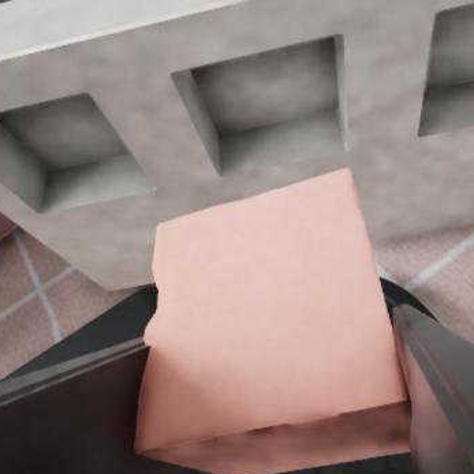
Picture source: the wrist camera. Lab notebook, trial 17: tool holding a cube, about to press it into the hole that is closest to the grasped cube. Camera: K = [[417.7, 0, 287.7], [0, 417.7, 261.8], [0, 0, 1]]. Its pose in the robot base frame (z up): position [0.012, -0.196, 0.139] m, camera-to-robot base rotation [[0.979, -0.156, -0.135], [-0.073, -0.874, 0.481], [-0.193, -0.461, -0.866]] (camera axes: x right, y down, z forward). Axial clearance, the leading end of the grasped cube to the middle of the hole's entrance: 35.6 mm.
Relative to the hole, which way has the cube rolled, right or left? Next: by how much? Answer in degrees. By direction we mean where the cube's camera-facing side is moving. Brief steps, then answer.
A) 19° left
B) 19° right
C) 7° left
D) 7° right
Across its leading end, its midline runs from [197, 268] to [363, 224]
Matched to the hole, that would run from [193, 263] to [364, 230]
So it's rolled about 7° left
=> C
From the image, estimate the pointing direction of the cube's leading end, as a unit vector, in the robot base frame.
[-0.05, 0.99, -0.10]
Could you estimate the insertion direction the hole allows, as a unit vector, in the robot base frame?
[-0.03, 1.00, 0.00]
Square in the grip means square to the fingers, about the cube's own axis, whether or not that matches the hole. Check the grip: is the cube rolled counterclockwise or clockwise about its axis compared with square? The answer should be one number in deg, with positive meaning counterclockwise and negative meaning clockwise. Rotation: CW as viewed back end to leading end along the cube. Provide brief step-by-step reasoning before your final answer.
Across its leading end, its midline runs from [197, 268] to [363, 224]
Square in the fingers, that would run from [194, 265] to [364, 227]
So it's rolled about 4° counterclockwise
=> 4
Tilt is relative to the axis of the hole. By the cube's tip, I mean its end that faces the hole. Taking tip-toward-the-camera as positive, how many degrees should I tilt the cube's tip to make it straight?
6 degrees
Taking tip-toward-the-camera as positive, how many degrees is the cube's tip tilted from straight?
-6 degrees
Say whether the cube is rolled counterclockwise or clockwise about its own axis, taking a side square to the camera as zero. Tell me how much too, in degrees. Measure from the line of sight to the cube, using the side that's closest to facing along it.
counterclockwise, 14°
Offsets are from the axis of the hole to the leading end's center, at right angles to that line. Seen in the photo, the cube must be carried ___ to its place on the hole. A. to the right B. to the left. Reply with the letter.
A
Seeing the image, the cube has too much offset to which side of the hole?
The left
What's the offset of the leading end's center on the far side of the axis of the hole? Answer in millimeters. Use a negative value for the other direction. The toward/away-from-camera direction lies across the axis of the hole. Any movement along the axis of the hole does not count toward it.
-0.2
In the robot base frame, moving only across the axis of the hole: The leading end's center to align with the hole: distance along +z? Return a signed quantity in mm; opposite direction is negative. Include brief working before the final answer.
Move right ≈ 1.9 mm, along [0.99, 0.03, -0.15]
Move to the far side ≈ 0.2 mm, along [-0.15, -0.01, -0.99]
z: 1.9 × -0.15 + 0.2 × -0.99 = -0.5 mm
=> -0.5
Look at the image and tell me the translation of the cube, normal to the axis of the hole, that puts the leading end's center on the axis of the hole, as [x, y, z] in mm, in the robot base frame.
[1.9, 0.1, -0.5]
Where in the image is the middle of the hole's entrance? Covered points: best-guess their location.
[271, 117]
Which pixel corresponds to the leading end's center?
[277, 247]
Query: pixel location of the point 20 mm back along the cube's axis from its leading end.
[287, 343]
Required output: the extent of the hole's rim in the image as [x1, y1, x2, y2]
[168, 32, 350, 177]
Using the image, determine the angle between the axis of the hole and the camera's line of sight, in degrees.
42°
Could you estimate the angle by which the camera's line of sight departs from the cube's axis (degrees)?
53°
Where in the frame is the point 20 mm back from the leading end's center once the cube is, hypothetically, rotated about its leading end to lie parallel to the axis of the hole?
[288, 348]
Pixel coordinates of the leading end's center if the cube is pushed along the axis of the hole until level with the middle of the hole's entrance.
[262, 117]
